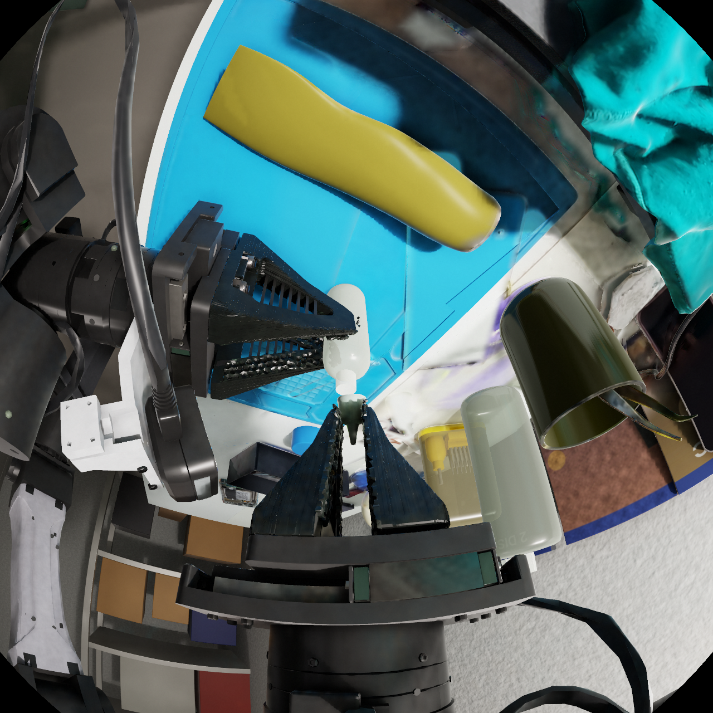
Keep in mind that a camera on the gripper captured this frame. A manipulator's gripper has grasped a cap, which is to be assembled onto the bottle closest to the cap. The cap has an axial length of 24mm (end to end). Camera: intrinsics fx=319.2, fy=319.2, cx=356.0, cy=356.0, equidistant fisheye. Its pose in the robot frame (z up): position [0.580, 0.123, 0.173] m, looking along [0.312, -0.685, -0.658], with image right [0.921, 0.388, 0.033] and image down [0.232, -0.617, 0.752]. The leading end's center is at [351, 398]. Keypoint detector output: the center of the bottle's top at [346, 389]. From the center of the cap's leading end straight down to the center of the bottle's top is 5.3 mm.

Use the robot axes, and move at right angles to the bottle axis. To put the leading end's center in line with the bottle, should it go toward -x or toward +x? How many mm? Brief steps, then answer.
Move to the right ≈ -2.8 mm, along [0.92, 0.38, 0.00]
Move further from the camera ≈ -0.6 mm, along [0.38, -0.92, 0.00]
x: -2.8 × 0.92 + -0.6 × 0.38 = -2.8 mm
Final answer: -x, 2.8 mm

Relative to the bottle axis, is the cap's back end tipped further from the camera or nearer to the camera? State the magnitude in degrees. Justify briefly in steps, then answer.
Leading end at [351, 398]
20 mm back along its center line: [353, 436]
If it were straight, that would be at [352, 433]
The difference has a component of 4.6 px further from the camera
At about 0.93 px/mm, that's 4.6 / 0.93 = 4.9 mm
Its back end leans asin(4.9 / 20) = 14° that way, so its leading end points nearer to the camera
Final answer: further, 14°

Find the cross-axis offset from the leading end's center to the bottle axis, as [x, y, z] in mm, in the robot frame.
[-2.8, -0.6, 0.0]

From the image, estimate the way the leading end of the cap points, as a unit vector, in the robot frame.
[-0.10, 0.22, -0.97]

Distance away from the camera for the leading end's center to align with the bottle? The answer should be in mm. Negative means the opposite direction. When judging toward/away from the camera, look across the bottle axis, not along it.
-0.6

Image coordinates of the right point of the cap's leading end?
[366, 398]

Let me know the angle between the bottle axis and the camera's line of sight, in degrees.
55°

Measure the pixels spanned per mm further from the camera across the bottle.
1.1

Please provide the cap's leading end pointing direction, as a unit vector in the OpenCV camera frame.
[-0.04, -0.89, 0.45]

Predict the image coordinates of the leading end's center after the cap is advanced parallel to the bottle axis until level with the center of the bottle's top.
[351, 390]
